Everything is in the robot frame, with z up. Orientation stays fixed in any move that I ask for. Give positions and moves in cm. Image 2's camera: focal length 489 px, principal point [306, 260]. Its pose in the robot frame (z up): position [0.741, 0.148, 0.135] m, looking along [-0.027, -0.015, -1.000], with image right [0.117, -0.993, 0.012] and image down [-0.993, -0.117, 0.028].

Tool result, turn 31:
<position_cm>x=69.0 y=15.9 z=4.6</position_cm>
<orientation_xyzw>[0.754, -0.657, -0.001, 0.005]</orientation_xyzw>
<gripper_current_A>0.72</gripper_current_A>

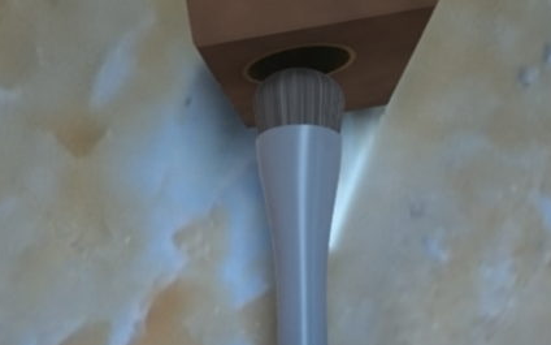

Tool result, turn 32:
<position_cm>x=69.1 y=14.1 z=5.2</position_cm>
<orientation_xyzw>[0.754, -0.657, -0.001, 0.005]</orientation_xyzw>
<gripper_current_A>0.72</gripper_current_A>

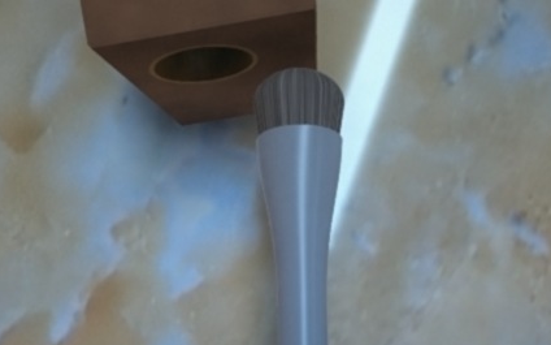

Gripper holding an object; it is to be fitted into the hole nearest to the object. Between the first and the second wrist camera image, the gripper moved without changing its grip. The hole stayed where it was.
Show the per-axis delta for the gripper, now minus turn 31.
x=0.1 y=-1.8 z=0.6
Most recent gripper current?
0.72 A
